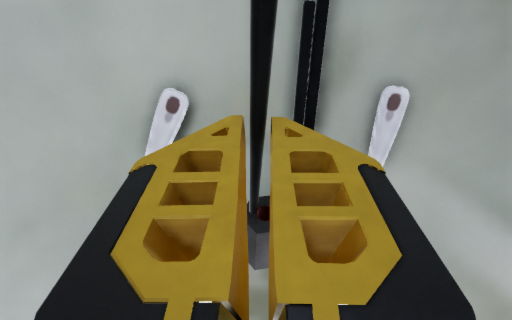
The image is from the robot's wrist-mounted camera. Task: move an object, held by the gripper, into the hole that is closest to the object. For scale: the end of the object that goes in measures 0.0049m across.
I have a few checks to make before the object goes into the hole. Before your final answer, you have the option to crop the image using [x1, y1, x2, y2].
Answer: [210, 150, 310, 250]
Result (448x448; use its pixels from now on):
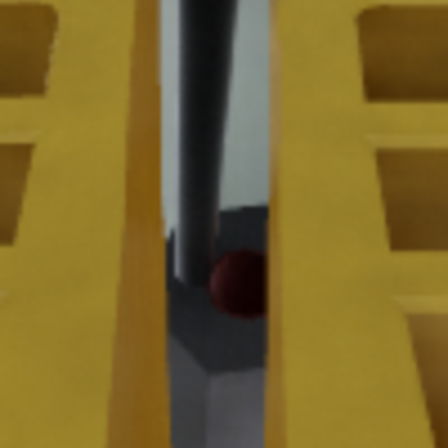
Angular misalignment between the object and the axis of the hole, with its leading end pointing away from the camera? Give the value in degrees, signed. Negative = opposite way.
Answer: +7
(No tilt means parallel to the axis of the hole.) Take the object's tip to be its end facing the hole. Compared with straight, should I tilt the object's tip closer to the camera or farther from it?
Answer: Closer to the camera.
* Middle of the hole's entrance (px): [248, 283]
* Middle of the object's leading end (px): [194, 274]
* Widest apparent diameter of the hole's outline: 76 px
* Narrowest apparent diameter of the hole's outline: 64 px
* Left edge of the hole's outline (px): [210, 281]
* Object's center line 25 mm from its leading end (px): [200, 160]
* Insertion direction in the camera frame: [-0.03, 0.70, 0.71]
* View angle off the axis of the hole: 34°
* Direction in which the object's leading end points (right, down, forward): [-0.03, 0.60, 0.80]
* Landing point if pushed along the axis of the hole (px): [194, 281]
